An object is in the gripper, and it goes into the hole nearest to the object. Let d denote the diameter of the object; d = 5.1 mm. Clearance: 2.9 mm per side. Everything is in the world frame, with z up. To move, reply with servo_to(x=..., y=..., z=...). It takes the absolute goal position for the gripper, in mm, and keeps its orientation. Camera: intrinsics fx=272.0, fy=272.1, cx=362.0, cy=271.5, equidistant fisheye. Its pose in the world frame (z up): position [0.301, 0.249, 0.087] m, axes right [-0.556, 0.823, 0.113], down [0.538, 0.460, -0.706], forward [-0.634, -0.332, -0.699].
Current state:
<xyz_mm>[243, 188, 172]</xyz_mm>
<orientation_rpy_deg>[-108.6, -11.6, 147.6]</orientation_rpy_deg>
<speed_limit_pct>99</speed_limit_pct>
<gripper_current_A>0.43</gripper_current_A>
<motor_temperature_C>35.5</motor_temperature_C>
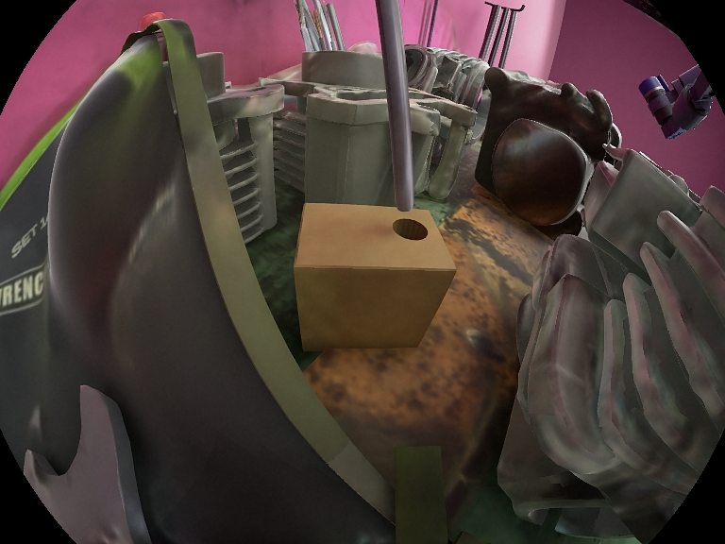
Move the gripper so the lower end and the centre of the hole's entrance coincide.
servo_to(x=240, y=190, z=164)
